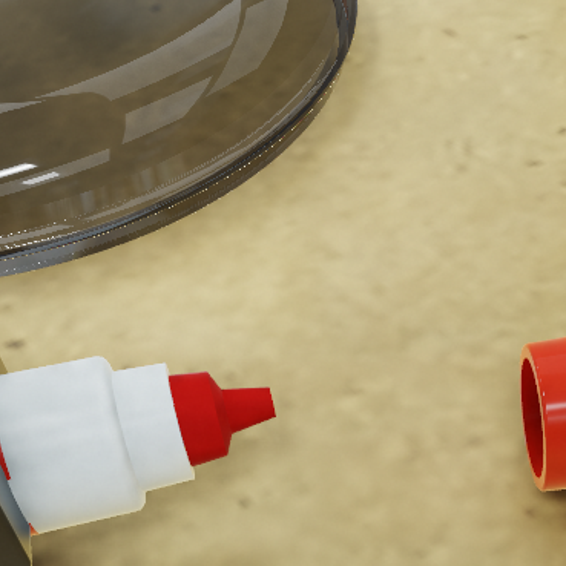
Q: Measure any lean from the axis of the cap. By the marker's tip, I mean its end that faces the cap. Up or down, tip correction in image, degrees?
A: Down 4.6°
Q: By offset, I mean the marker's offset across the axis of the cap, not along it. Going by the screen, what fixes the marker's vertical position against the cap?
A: Bring it lower
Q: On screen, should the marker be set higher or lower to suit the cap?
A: lower
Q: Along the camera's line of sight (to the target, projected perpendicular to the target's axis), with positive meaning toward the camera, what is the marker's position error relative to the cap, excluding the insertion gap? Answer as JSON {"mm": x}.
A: {"mm": 3.8}
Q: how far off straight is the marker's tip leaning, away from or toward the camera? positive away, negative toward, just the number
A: +5.1°
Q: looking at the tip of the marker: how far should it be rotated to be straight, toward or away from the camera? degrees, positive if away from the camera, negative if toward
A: -5.1°
